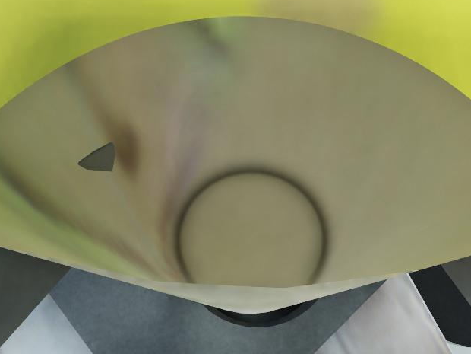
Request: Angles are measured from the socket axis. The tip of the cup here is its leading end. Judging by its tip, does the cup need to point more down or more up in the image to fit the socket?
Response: up

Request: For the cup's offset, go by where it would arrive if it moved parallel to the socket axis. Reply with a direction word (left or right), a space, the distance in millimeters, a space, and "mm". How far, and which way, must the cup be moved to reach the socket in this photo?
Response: right 3 mm
